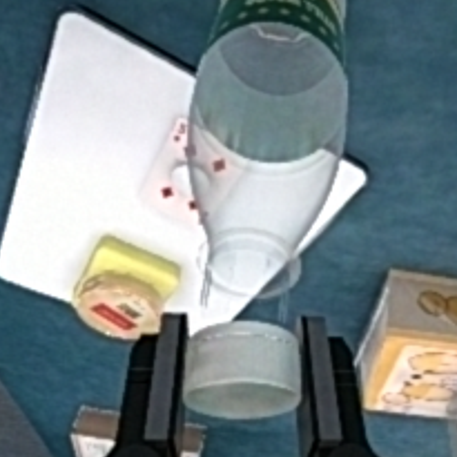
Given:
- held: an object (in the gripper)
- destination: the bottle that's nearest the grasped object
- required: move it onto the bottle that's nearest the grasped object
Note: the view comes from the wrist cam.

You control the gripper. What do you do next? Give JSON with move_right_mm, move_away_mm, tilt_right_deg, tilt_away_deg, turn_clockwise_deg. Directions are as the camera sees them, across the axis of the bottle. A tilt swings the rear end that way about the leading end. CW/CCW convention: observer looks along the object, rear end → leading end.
{"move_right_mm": -1.2, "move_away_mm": -4.5, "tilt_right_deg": -6, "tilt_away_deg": -8, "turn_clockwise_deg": 0}
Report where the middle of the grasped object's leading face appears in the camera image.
(243, 345)
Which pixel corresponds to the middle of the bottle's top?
(242, 313)
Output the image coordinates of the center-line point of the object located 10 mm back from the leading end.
(242, 379)
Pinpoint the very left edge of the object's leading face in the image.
(187, 343)
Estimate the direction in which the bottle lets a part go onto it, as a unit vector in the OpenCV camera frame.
[0.06, -0.79, 0.60]
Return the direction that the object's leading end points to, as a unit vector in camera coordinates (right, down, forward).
[-0.02, -0.87, 0.48]
